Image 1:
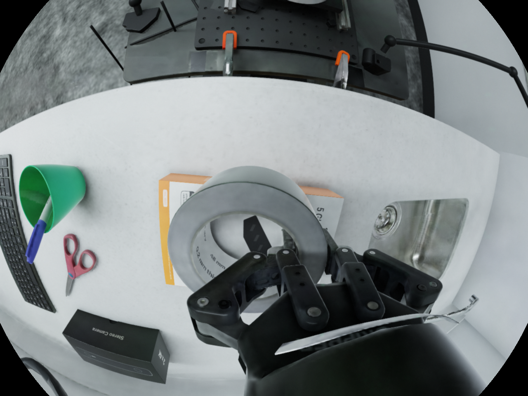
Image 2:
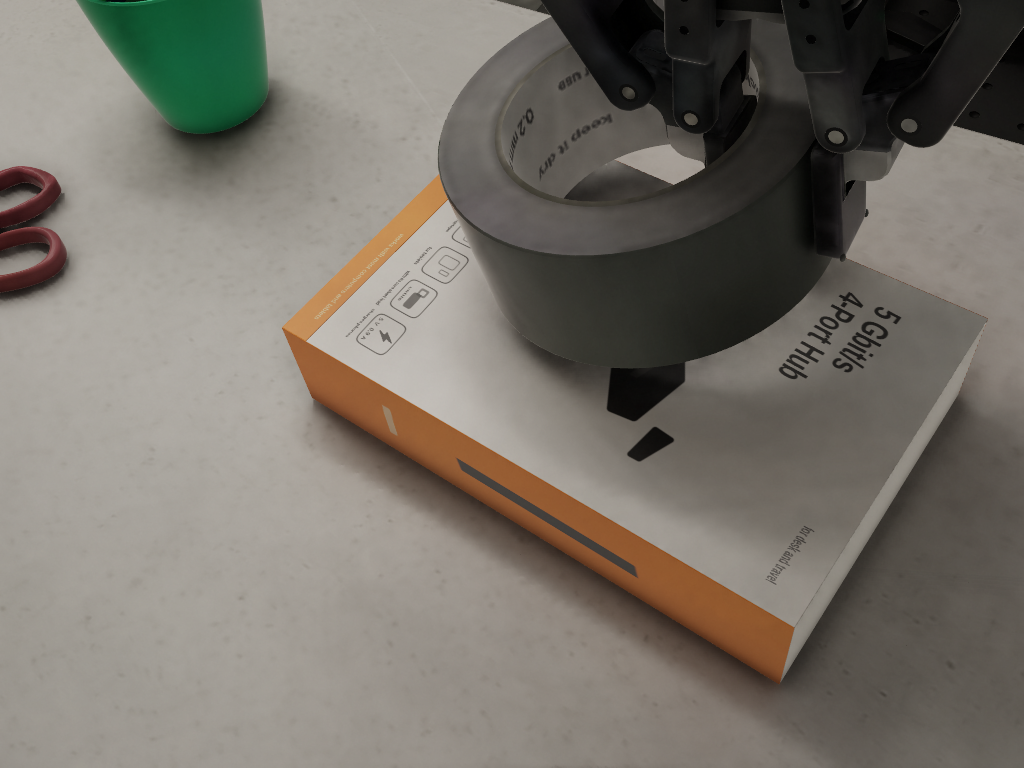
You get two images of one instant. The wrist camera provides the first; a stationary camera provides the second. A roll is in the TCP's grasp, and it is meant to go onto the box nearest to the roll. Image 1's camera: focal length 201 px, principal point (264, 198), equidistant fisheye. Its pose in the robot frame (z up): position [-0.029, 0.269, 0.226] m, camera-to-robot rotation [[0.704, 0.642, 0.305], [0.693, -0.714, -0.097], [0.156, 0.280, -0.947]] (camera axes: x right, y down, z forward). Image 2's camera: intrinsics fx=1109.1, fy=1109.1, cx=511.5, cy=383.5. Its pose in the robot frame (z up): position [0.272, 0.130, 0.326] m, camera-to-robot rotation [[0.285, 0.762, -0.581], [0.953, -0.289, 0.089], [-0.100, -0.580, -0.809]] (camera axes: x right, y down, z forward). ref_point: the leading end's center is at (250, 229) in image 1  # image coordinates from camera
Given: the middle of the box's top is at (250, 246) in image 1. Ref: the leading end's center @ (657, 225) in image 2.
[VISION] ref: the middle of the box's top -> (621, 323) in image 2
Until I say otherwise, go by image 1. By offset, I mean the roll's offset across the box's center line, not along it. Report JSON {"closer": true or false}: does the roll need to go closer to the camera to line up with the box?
{"closer": false}
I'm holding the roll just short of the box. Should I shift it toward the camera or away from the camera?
I should shift it away from the camera.
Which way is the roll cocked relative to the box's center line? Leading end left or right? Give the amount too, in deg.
11 deg right
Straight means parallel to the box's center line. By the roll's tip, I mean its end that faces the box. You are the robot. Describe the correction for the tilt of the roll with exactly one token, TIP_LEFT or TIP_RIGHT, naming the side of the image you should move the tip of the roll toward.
TIP_LEFT
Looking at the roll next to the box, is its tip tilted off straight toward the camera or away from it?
Its tip is tilted off toward the camera.
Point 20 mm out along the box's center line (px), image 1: (252, 257)
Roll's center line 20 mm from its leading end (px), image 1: (248, 240)
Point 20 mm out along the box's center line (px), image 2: (620, 282)
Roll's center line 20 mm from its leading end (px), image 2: (645, 180)
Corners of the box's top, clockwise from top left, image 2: (279, 327), (502, 110), (990, 317), (794, 630)
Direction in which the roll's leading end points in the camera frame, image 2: [0.29, 0.58, 0.76]
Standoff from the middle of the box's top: 17.6 mm
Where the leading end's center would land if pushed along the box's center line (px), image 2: (657, 261)
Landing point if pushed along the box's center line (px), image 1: (248, 221)
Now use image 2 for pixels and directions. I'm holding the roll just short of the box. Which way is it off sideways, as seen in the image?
Right.
